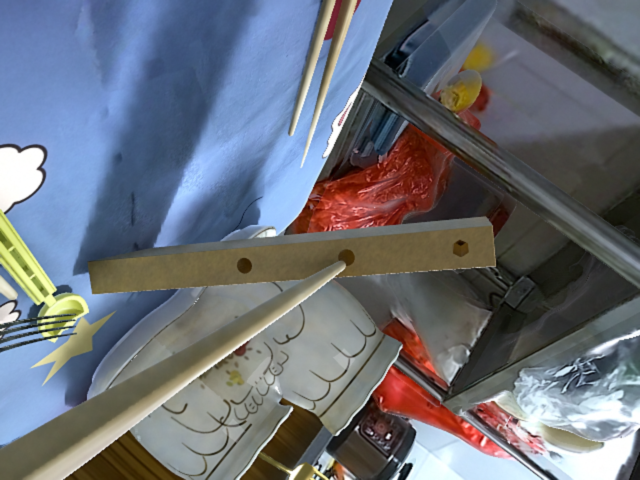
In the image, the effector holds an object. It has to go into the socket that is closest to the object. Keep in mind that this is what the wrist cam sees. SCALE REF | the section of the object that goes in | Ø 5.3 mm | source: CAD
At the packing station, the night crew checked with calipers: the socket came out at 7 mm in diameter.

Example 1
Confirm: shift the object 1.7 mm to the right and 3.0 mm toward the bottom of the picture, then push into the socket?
Not yet. That move goes the wrong way. Swing the object's tail end 3° to the right, pivoting on its leading end. Move the object 1.7 mm to the right and 3.0 mm toward the top of the picture. Then guide it straight in.
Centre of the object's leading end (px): (342, 264)
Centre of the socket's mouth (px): (346, 257)
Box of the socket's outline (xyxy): [338, 249, 354, 266]
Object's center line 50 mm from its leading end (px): (301, 290)
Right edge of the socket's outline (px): (354, 257)
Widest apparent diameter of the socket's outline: 17 px
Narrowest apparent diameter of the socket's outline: 16 px
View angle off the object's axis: 18°
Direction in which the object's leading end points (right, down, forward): [0.31, -0.13, 0.94]
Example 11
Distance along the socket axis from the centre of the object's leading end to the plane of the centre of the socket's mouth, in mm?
Can't tell exactly when looking along the axis: roughly 0 to 6 mm. A look from the side would settle it.
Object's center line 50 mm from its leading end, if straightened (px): (309, 287)
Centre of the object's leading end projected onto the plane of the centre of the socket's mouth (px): (342, 264)
